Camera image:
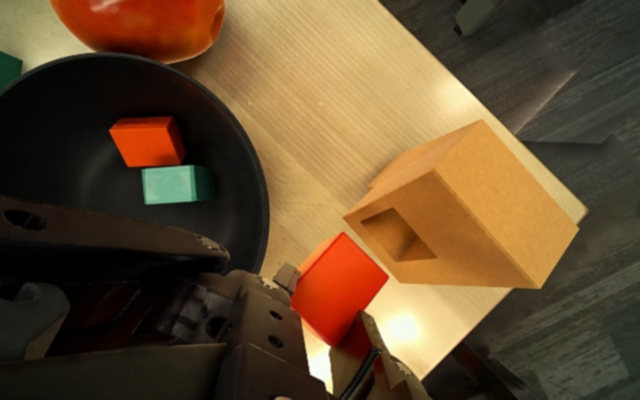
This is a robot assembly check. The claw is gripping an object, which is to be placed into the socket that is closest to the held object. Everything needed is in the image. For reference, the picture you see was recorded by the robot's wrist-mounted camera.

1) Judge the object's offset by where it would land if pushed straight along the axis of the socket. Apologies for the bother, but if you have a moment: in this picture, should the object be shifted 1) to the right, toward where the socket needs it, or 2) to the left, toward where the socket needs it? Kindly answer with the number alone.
1
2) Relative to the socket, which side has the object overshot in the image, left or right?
Left
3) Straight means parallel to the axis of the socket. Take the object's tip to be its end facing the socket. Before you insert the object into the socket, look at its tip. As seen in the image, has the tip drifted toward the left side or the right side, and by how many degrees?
The left side, 3.7 degrees
